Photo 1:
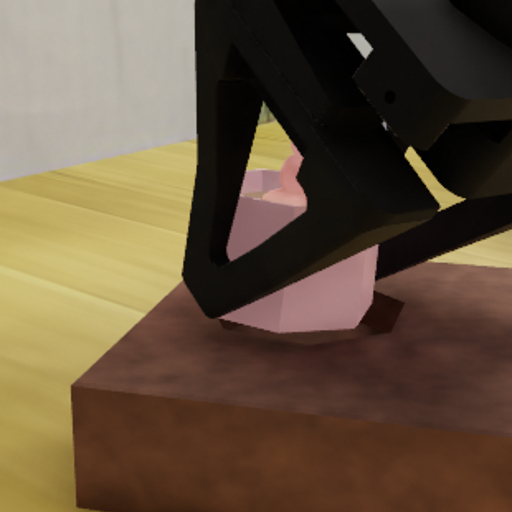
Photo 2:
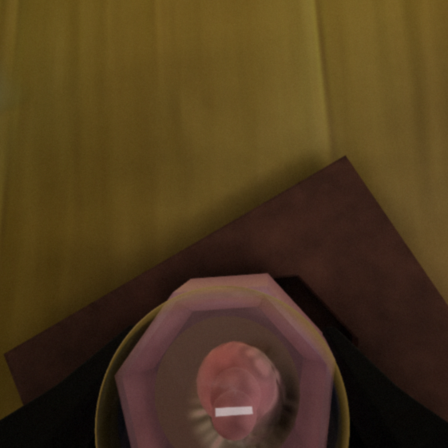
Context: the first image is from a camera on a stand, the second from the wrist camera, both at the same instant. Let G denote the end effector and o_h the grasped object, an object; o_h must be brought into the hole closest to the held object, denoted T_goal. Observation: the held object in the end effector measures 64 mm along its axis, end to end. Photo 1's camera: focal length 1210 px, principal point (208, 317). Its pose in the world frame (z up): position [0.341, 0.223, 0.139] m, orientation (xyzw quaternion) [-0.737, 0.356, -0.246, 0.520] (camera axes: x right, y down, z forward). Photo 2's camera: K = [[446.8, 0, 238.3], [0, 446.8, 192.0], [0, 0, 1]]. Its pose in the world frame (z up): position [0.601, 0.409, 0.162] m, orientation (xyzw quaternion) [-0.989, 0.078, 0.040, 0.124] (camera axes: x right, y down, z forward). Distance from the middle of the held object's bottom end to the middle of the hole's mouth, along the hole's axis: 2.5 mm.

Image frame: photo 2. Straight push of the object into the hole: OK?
Not yet. Tilt the object's rear end 5 degrees left and 2 degrees up in the image, pivoting on its leading end. Move the object 7.7 mm right and 2.4 mm down in the image. Then slide it straight in.
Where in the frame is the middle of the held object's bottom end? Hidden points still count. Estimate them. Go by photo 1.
(280, 304)
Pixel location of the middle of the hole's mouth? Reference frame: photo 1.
(306, 308)
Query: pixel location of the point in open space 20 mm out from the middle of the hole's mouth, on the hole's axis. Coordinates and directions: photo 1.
(308, 235)
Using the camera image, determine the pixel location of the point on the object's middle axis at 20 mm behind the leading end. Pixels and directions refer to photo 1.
(287, 229)
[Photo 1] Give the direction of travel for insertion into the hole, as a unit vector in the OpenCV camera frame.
[0.01, 0.94, 0.34]
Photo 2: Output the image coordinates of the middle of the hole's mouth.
(263, 368)
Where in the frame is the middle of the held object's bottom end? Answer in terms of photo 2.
(234, 359)
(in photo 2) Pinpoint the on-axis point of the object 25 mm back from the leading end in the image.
(231, 378)
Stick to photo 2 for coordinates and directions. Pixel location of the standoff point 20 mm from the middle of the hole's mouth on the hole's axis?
(259, 380)
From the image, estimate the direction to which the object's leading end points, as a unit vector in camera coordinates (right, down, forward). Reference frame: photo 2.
[0.02, 0.20, 0.98]
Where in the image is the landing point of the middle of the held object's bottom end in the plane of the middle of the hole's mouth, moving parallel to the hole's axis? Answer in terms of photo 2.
(235, 358)
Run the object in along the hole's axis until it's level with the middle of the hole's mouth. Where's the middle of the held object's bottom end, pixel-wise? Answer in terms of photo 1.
(280, 313)
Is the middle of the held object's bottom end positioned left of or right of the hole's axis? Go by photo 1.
left
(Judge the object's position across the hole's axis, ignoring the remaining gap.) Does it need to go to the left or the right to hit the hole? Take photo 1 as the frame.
right
